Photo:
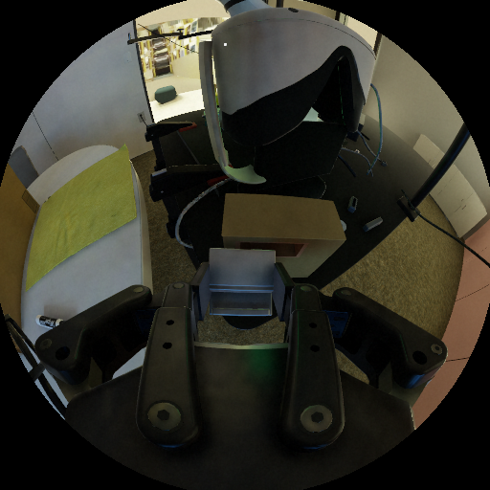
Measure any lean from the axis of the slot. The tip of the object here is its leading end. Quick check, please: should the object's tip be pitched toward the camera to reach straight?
No
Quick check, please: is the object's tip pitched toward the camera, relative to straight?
Yes
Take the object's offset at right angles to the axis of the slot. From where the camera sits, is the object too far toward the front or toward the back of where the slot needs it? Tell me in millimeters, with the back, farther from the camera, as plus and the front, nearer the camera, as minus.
-2.4 mm
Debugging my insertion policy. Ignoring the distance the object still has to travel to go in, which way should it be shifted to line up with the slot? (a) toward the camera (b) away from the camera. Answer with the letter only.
b
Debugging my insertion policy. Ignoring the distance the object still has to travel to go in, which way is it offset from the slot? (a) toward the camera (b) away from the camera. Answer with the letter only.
a
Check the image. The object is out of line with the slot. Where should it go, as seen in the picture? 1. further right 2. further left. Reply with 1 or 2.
1
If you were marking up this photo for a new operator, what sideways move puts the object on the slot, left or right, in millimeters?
Right, 20.0 mm
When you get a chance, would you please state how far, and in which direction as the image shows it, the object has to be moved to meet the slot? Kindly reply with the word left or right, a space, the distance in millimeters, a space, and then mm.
right 20.0 mm
